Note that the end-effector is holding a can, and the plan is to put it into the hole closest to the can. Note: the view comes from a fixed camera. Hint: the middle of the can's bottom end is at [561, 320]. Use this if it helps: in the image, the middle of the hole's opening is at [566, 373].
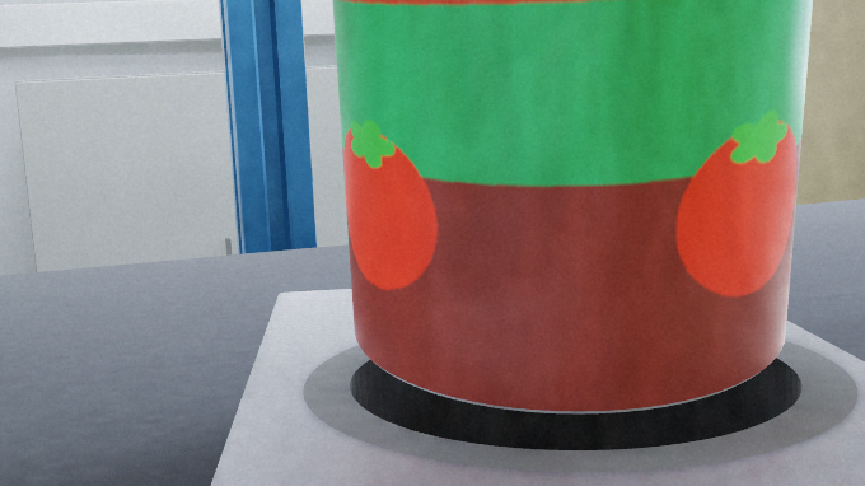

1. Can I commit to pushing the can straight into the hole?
Not yet. Swing the can's tail end 9° to the far side, pivoting on its bottom. Then slide it straight in.
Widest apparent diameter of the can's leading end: 429 px
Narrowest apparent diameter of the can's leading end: 160 px
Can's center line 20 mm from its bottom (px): [562, 193]
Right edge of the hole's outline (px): [796, 373]
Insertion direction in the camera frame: [0.05, 0.98, 0.18]
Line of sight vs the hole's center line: 74°
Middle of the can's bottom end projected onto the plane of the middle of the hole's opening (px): [562, 373]
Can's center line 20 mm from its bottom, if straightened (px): [559, 189]
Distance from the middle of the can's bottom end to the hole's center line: 0.6 mm
